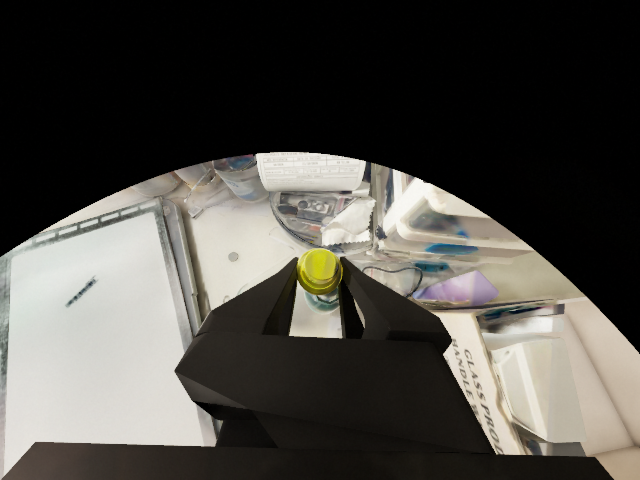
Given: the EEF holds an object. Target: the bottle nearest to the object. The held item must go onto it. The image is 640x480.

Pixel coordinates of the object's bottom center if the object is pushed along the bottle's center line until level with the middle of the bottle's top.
[317, 276]

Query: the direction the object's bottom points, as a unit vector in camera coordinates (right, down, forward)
[-0.04, 0.27, 0.96]

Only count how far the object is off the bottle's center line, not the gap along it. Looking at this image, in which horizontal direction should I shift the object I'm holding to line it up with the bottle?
To the right.

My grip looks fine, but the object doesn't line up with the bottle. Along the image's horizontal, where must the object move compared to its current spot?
To the right of it.

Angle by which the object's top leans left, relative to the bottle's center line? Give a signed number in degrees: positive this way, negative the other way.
1

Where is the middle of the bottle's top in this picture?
[328, 287]

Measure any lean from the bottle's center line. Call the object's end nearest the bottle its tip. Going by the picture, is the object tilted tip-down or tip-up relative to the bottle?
tip-up

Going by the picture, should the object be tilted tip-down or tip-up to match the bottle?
tip-down

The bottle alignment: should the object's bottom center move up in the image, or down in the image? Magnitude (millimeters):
down, 8.1 mm

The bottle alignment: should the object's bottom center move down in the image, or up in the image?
down

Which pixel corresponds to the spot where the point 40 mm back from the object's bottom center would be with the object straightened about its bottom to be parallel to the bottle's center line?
[321, 260]

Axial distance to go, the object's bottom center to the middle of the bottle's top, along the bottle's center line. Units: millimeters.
Hard to tell when looking along the axis: probably 0 to 14 mm. A side view would help.

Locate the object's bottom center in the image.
[318, 274]
